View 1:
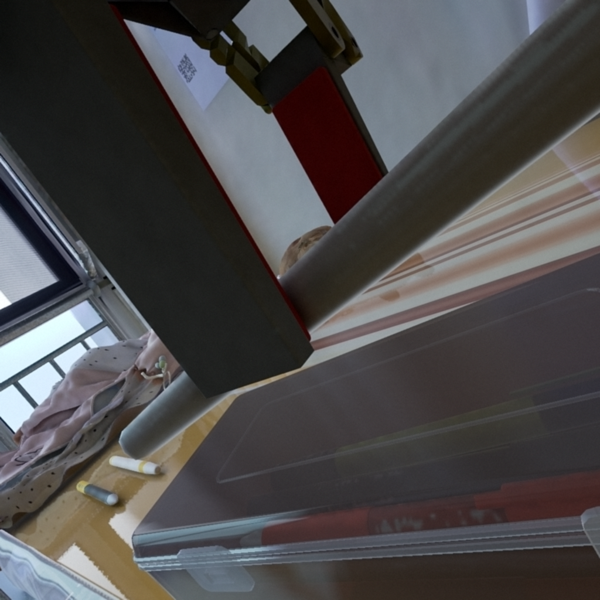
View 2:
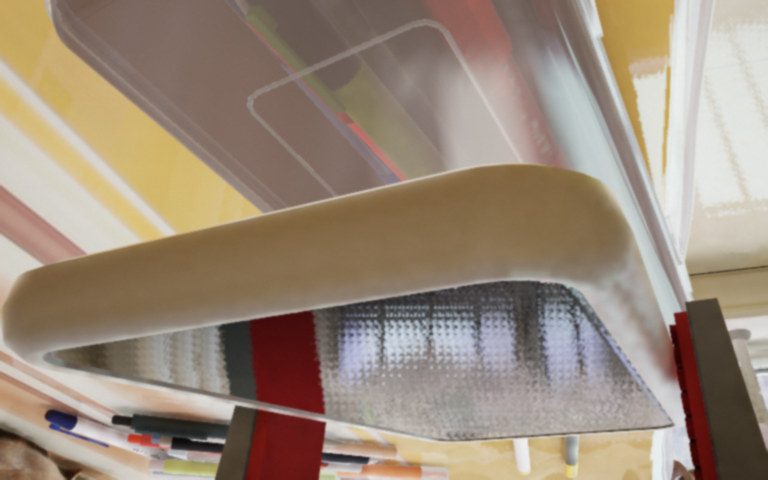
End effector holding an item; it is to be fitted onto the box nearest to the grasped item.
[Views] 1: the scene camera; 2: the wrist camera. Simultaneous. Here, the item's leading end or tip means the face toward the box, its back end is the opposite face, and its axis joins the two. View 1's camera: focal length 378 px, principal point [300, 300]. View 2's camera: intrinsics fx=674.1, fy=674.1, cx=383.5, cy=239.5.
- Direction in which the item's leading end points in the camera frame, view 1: [0.66, 0.75, 0.02]
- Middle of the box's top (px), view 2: [467, 236]
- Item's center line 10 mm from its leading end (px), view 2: [470, 403]
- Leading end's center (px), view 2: [467, 351]
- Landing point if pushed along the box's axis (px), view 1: [413, 388]
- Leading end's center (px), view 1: [347, 284]
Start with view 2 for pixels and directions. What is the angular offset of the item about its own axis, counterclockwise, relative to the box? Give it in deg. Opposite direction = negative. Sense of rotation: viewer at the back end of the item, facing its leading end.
-3
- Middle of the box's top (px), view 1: [379, 393]
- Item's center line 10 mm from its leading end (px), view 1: [321, 255]
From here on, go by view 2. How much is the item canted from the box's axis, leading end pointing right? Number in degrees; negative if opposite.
0
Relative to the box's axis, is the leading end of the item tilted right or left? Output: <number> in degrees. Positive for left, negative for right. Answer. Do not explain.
0
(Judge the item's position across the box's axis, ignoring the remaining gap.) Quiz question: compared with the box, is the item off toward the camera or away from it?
Toward it
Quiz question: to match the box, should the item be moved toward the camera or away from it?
Away from it
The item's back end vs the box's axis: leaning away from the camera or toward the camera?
Away
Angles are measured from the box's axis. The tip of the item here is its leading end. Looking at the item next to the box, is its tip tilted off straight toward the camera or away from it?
Its tip is tilted off toward the camera.
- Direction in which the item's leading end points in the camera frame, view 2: [-0.02, -0.93, 0.37]
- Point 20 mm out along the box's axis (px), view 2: [472, 312]
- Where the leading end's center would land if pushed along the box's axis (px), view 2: [458, 209]
